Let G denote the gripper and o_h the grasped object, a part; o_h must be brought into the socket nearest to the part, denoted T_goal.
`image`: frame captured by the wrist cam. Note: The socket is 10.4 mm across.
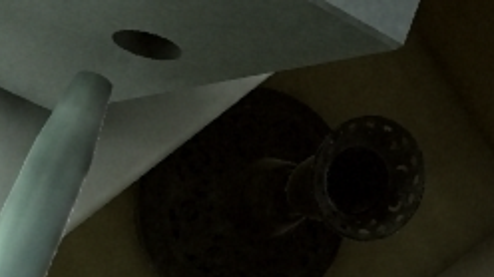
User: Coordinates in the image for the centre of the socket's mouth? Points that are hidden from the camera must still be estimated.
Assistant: (146, 45)

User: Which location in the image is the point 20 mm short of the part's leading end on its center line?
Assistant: (42, 199)

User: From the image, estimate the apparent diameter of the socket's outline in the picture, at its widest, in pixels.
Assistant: 72

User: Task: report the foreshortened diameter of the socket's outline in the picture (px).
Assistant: 25

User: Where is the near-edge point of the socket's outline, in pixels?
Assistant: (151, 33)

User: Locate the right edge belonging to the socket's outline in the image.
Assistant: (182, 55)

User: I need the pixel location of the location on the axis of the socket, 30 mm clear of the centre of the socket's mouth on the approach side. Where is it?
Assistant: (78, 243)

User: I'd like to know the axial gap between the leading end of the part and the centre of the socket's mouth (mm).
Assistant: 5.0

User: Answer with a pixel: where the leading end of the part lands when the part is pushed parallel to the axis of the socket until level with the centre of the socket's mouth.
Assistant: (104, 49)

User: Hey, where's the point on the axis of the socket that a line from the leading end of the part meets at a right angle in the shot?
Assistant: (135, 78)

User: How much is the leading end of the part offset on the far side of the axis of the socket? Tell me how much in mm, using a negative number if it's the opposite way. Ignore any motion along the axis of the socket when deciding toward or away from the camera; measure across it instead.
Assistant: 6.9

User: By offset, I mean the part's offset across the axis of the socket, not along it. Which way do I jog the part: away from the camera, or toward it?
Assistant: toward

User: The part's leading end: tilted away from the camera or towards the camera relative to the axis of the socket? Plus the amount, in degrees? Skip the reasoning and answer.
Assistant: 9° away

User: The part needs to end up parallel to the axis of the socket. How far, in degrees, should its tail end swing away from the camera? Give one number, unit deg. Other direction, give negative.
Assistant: 9

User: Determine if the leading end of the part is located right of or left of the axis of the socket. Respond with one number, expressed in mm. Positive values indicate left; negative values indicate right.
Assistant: 5.6

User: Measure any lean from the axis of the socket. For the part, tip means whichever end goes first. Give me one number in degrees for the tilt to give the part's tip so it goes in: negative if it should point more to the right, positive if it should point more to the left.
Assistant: +5°

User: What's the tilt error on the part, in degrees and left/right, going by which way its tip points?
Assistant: 5° right

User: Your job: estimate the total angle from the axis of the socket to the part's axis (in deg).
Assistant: 10

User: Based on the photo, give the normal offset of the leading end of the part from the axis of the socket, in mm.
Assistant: 8.9
